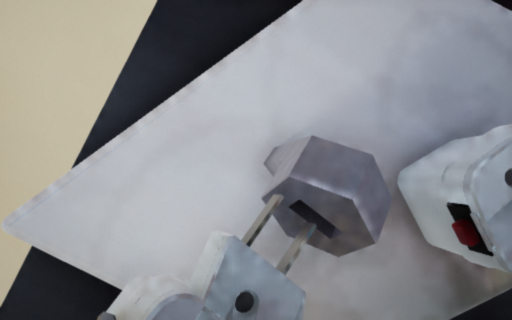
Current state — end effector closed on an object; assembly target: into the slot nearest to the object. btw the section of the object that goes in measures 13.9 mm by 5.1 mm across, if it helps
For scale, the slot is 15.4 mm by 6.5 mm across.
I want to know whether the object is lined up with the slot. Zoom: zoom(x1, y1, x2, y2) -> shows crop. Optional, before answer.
zoom(160, 70, 410, 320)
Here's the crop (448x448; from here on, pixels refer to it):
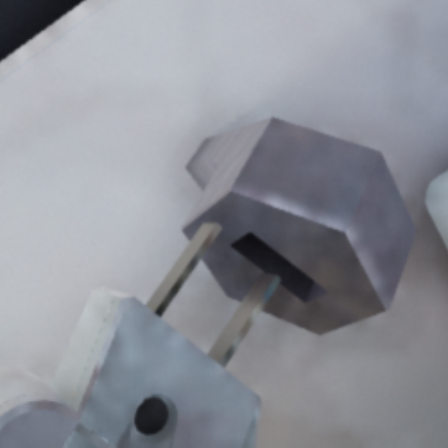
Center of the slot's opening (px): [278, 268]
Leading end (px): [242, 250]
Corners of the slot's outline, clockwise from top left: [229, 245], [250, 231], [329, 292], [305, 303]
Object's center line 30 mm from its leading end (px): [126, 423]
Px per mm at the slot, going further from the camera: 3.4
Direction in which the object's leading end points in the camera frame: [0.57, -0.76, 0.30]
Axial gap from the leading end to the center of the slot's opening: 1.5 mm
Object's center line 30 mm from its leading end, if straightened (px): [148, 426]
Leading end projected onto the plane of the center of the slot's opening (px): [246, 243]
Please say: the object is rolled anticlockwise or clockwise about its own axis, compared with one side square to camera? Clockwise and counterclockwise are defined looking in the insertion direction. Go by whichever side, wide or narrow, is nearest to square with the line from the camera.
Clockwise
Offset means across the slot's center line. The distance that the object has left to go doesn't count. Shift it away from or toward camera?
Away
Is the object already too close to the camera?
Yes
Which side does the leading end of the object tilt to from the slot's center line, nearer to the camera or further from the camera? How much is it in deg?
Nearer, 17°
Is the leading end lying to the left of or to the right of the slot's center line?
Left
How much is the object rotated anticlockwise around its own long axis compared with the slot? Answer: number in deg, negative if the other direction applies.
-10
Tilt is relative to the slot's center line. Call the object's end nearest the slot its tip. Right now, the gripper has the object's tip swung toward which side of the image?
Right
